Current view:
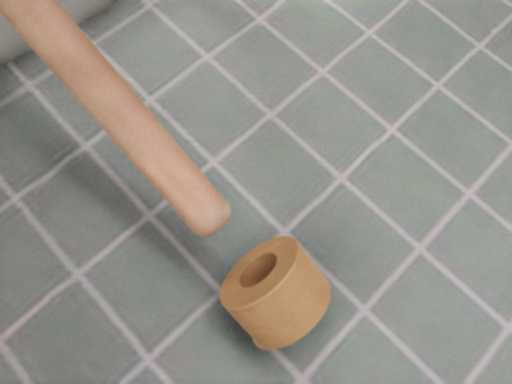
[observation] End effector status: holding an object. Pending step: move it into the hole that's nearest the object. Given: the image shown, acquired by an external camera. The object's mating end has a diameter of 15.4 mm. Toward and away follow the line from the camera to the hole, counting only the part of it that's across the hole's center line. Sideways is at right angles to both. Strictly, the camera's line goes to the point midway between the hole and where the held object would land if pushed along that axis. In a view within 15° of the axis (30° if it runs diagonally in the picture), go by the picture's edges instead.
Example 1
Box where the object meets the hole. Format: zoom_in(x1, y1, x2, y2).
zoom_in(40, 90, 290, 340)
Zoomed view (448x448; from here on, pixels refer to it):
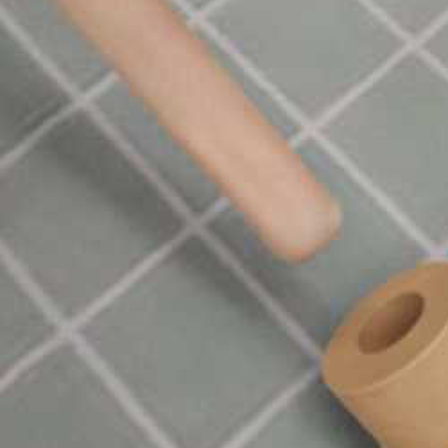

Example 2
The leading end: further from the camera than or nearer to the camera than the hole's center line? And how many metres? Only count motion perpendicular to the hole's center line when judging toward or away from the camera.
Further, 0.0057 m

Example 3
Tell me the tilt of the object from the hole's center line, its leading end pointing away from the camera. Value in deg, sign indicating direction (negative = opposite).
-6

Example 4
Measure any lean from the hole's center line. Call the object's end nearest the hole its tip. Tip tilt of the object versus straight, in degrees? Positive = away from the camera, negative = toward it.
-6°

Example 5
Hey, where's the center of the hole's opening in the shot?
x=390, y=322

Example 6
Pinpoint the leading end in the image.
x=319, y=244

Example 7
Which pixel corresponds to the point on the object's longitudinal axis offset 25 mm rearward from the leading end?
x=234, y=145

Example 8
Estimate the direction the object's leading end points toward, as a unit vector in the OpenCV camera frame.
[0.62, 0.75, 0.22]

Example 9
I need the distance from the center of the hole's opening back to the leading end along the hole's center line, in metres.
0.0198 m

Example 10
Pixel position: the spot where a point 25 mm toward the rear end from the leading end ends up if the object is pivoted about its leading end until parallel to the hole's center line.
x=236, y=146

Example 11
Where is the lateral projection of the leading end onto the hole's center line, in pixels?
x=329, y=249

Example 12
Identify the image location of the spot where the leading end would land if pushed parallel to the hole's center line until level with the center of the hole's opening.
x=379, y=314

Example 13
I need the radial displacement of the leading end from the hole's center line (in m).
0.0058 m
